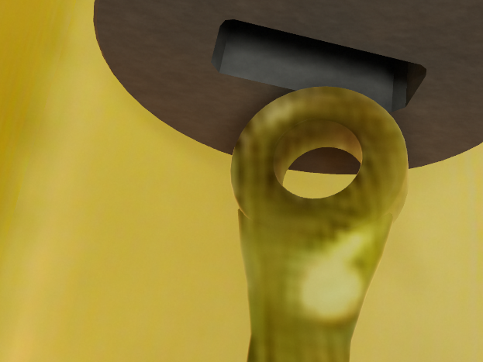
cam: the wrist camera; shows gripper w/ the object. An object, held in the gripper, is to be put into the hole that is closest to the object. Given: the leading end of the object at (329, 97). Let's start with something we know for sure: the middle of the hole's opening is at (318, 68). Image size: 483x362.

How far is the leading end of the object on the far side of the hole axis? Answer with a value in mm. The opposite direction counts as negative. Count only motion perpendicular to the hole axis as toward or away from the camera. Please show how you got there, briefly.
Leading end at (329, 97), hole at (318, 68)
Gap along the axis ≈ 1.2 mm
Pushed straight in, it lands at (330, 90)
Its miss has a component of 20.1 px to the far side
Scale that way ≈ 4.19 px/mm
Offset = 20.1 / 4.19 = 4.8 mm
Answer: 4.8
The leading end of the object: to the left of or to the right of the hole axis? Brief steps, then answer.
Leading end at (329, 97), hole at (318, 68)
Gap along the axis ≈ 1.2 mm
Pushed straight in, it lands at (330, 90)
Its miss has a component of 14.5 px right
Scale that way ≈ 7.31 px/mm
Offset = 14.5 / 7.31 = 2.0 mm
Answer: Right
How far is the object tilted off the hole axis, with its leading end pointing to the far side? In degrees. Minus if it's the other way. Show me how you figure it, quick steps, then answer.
If it were straight, the object would be seen about 56° from end-on
It's seen about 57° from end-on
Its tail end leans 57 - 56 = 1° to the far side, so its leading end points to the near side
Answer: -1
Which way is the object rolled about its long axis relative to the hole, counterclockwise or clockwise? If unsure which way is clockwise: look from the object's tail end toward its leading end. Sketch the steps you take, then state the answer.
Across its leading end, its midline runs from (289, 97) to (369, 98)
Matched to the hole, that would run from (289, 88) to (367, 106)
So it's rolled about 22° counterclockwise
Answer: Counterclockwise
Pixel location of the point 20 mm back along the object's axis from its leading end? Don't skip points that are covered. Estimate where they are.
(313, 231)
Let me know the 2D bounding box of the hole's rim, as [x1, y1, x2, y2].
[208, 16, 431, 114]
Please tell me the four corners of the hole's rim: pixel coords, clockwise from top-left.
(222, 16), (431, 67), (401, 114), (208, 70)
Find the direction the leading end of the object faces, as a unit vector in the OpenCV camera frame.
[0.06, -0.81, 0.58]
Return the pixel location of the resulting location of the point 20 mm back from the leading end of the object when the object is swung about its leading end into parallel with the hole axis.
(313, 230)
